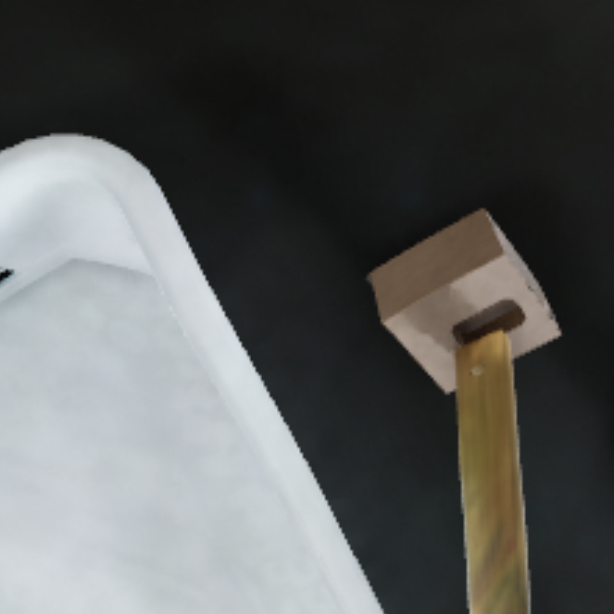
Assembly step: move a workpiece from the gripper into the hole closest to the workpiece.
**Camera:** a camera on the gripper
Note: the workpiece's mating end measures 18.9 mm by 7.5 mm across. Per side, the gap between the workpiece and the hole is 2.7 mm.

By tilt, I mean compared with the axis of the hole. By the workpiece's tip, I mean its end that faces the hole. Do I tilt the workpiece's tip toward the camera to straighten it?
Yes.
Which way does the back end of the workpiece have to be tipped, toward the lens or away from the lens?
Away from the lens
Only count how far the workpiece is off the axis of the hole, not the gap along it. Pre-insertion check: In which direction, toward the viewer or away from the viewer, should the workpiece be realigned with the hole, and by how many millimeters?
Toward the viewer, 6 mm
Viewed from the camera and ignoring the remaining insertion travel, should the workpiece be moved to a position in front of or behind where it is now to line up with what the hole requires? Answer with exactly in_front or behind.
in_front
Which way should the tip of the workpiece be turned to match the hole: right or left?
Left
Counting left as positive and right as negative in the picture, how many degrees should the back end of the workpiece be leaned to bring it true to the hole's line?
-8°
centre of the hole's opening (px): [488, 324]
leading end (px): [481, 344]
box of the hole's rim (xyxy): [451, 298, 525, 349]
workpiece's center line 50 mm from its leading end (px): [487, 433]
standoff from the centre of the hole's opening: 2 mm
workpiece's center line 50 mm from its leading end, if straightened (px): [511, 433]
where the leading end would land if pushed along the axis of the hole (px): [480, 341]
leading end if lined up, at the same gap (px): [489, 327]
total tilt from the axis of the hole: 8 degrees
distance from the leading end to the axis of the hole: 7 mm
